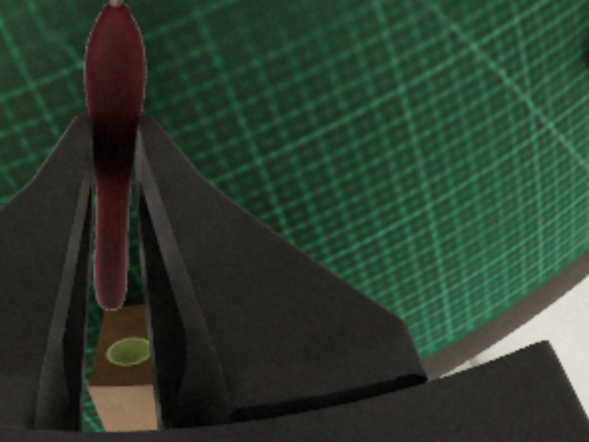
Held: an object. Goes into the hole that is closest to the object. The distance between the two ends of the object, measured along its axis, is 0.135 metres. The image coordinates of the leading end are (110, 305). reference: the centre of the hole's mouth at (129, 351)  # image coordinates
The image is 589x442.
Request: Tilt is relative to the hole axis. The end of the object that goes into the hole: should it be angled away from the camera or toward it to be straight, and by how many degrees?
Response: Toward the camera, 18.2°
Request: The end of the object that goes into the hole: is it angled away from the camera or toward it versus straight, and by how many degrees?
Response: Away from the camera, 18.2°
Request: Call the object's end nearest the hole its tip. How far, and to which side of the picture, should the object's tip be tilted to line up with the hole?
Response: 8.6° to the right
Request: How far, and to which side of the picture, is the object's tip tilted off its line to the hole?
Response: 8.6° to the left
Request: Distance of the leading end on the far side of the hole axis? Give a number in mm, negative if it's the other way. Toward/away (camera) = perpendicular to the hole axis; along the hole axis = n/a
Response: 4
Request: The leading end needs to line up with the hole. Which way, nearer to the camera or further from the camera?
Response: Nearer
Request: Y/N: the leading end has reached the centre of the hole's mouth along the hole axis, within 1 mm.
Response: No
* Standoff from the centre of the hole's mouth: 18 mm
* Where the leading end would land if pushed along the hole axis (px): (122, 343)
